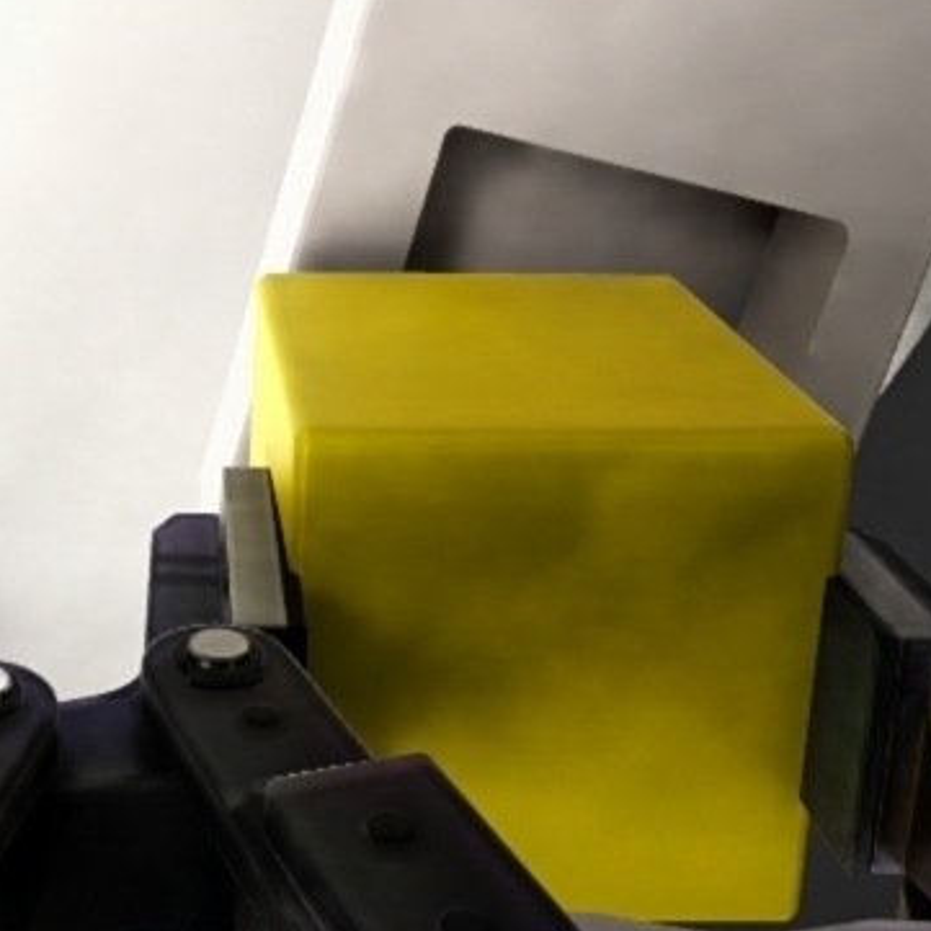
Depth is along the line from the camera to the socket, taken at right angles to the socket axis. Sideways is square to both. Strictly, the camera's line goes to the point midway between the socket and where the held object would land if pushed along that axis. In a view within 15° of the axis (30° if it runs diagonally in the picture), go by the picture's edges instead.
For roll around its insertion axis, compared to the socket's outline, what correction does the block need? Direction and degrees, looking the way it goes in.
Clockwise 14°
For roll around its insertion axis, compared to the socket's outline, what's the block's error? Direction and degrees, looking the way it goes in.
Counterclockwise 14°
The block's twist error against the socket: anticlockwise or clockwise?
The twist error is anticlockwise.
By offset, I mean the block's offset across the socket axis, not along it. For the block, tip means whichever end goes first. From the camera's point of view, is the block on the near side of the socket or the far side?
The far side.
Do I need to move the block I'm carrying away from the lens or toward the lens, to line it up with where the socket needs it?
I need to move it toward the lens.
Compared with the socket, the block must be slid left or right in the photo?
Right
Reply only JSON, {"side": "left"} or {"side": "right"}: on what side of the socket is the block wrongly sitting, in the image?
{"side": "left"}
